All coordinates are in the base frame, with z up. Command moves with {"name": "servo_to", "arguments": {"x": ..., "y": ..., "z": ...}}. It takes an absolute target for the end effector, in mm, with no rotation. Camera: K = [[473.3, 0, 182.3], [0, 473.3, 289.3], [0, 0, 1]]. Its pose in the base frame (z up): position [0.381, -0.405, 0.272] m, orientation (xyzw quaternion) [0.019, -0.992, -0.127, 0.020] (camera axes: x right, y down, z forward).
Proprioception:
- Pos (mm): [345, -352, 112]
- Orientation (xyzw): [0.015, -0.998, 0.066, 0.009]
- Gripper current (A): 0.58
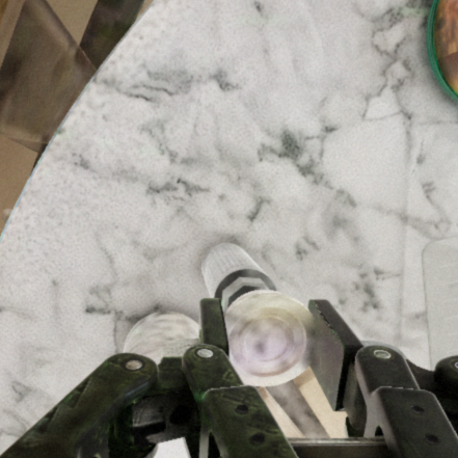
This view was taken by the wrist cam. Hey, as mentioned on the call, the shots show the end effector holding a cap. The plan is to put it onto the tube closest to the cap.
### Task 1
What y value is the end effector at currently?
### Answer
-352

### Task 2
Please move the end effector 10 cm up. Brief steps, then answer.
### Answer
Now at [345, -352, 112]
Move by [0, 0, 100]
x: 345 + 0 = 345
y: -352 + 0 = -352
z: 112 + 100 = 212
Answer: {"name": "servo_to", "arguments": {"x": 345, "y": -352, "z": 212}}
